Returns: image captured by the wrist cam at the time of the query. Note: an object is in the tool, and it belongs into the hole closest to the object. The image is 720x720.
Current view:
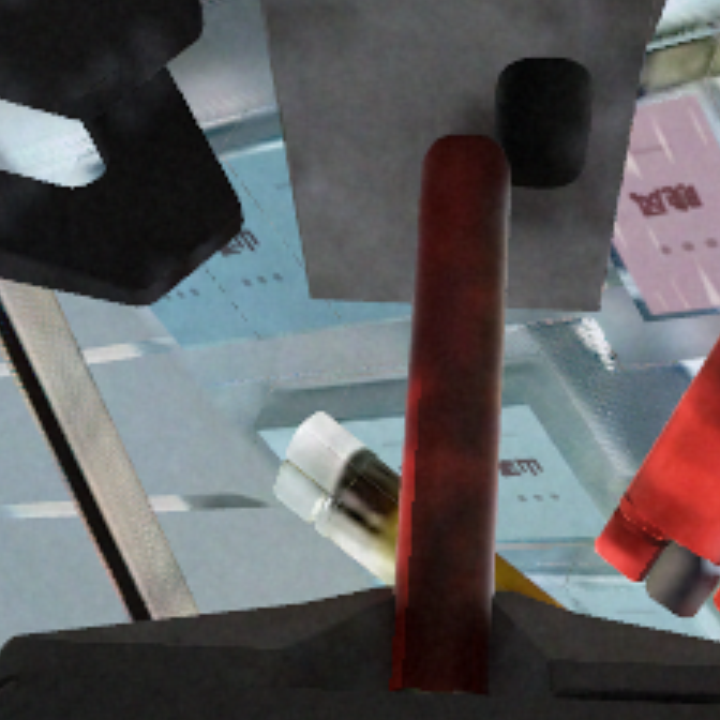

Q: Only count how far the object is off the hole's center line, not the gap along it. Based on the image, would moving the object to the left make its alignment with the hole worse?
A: Yes
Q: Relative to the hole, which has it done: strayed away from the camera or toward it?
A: away
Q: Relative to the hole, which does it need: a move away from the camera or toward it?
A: toward
